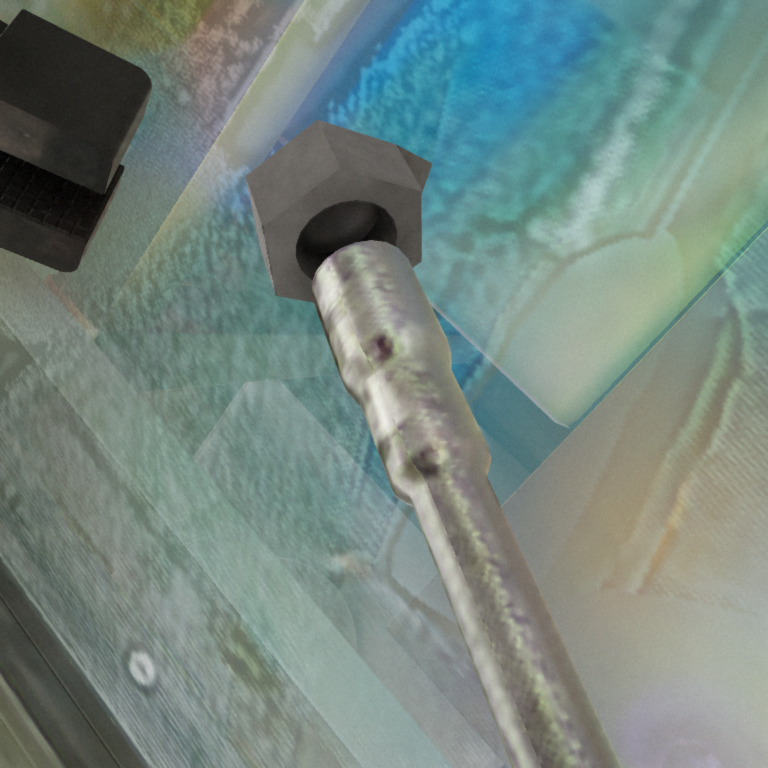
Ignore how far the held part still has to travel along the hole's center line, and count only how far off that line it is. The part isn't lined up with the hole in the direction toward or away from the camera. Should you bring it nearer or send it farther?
Nearer
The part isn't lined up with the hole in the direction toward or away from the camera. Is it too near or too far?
Too far
